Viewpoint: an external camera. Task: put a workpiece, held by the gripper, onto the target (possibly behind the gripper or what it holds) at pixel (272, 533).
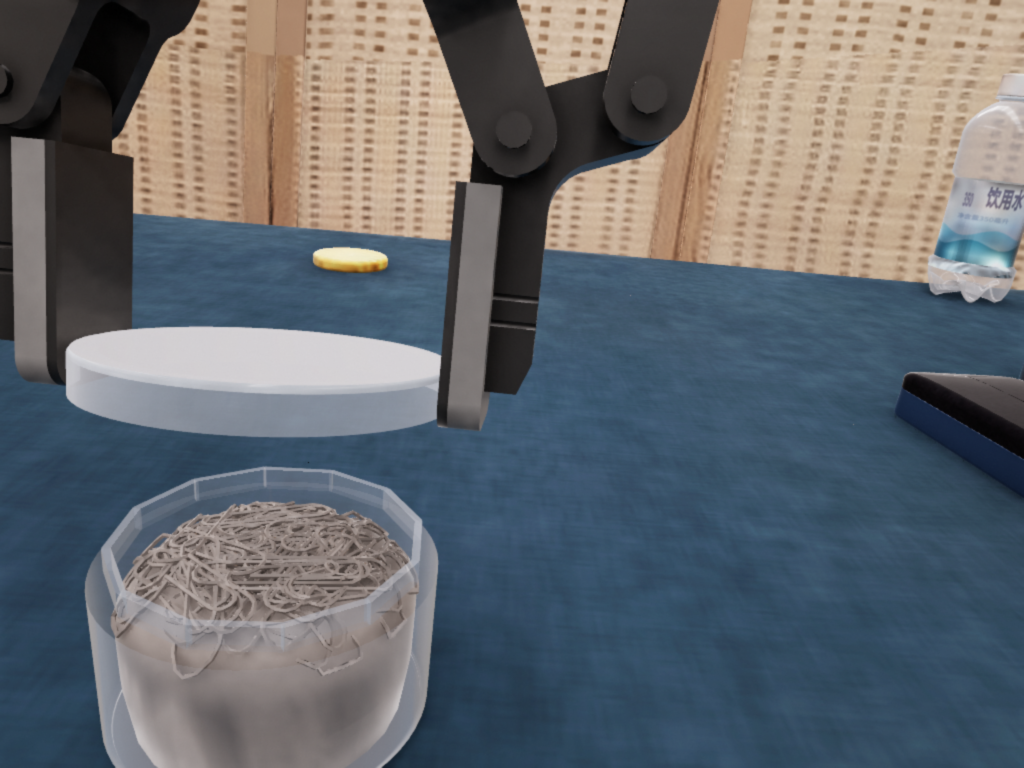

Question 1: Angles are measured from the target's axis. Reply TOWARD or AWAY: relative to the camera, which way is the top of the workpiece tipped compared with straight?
AWAY
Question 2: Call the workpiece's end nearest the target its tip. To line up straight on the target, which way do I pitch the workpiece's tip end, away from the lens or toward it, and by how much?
Away from the lens, 9°
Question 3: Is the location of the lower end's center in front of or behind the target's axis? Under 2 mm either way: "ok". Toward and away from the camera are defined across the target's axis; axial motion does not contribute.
Behind
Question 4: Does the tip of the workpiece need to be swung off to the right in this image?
Yes.
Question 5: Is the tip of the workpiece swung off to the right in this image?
No.
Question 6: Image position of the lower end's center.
(271, 392)
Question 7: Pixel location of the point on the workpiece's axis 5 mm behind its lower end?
(272, 362)
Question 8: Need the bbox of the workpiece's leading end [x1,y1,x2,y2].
[66, 361, 448, 437]
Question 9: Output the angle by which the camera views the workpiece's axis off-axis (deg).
79°
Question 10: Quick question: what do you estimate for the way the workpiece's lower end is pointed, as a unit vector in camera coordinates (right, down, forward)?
[-0.09, 0.98, 0.17]
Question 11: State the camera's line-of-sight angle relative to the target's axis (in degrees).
59°
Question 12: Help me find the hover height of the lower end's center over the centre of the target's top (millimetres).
25.6 mm
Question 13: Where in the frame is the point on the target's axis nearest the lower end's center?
(270, 397)
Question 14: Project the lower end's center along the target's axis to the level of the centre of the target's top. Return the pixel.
(272, 525)
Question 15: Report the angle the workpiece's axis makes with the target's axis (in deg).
10°
